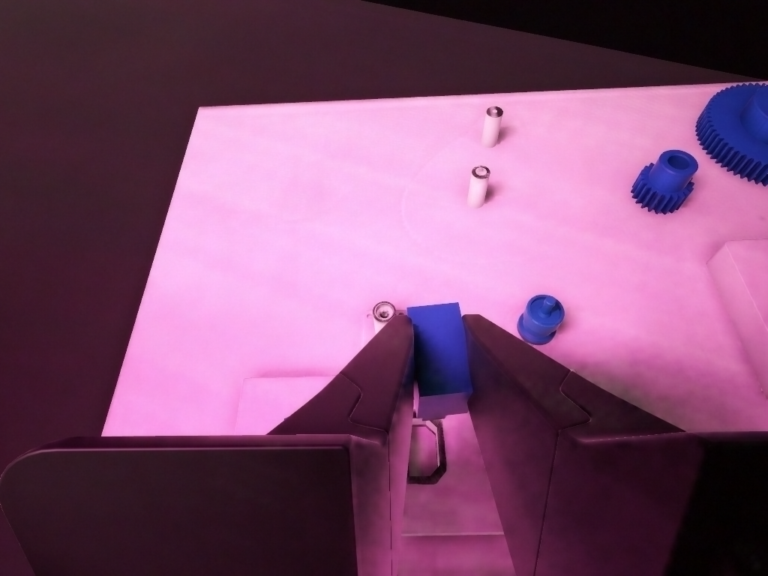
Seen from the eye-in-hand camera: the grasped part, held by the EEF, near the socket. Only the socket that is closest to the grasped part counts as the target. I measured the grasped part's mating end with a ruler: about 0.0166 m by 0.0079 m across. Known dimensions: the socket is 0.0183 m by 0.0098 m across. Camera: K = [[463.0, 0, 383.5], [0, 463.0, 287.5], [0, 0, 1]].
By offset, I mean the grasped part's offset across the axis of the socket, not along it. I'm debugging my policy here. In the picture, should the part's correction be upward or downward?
Downward
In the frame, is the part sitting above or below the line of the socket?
Above
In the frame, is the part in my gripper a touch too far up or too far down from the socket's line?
up
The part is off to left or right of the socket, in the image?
Right
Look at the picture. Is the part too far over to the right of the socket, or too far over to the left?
right
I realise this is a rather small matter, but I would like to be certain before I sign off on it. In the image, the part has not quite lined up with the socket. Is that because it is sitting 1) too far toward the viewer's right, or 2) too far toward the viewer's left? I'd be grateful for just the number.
1
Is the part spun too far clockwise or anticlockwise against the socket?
anticlockwise
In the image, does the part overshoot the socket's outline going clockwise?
No.
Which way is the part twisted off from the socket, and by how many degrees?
Counterclockwise, 5°
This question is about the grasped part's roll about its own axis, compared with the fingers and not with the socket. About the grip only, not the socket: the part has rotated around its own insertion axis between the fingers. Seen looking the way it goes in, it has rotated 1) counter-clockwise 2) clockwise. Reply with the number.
1
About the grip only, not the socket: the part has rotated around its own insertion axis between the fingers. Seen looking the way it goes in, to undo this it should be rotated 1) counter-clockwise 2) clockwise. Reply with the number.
2
